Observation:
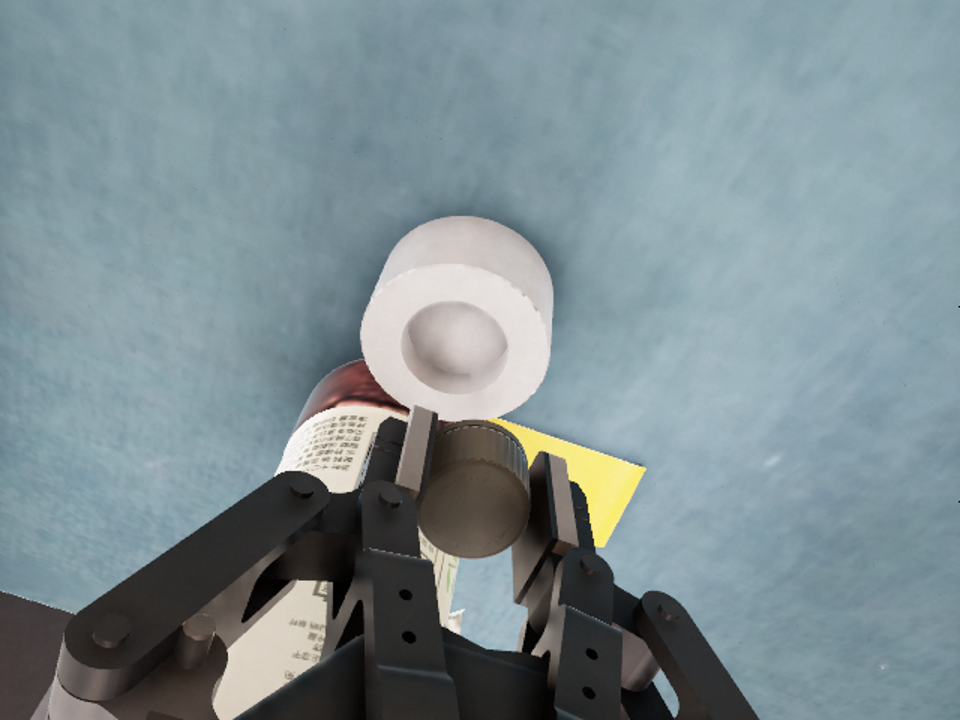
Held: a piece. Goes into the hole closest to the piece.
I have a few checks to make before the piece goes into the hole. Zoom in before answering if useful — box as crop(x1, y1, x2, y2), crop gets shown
crop(320, 230, 660, 570)
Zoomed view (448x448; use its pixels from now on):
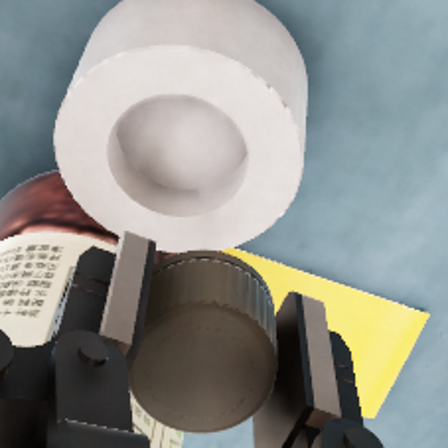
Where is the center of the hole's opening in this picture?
(177, 157)
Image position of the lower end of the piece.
(202, 315)
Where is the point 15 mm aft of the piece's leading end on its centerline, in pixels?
(201, 358)
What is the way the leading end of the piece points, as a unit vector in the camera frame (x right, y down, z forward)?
[0.01, -0.42, 0.91]
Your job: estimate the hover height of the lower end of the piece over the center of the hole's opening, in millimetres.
31.1 mm
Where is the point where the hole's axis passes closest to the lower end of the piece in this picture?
(156, 247)
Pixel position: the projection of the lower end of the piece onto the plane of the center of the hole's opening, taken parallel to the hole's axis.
(217, 221)
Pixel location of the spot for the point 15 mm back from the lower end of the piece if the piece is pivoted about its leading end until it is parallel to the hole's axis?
(194, 368)
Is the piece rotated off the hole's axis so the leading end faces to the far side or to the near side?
far side
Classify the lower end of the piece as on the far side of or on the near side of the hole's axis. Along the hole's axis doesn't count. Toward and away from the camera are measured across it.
far side
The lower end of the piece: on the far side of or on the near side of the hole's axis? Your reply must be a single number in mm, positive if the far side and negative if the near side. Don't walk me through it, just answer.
15.4
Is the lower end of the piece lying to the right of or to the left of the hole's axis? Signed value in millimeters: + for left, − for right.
-11.6
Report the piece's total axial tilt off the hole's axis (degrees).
11°
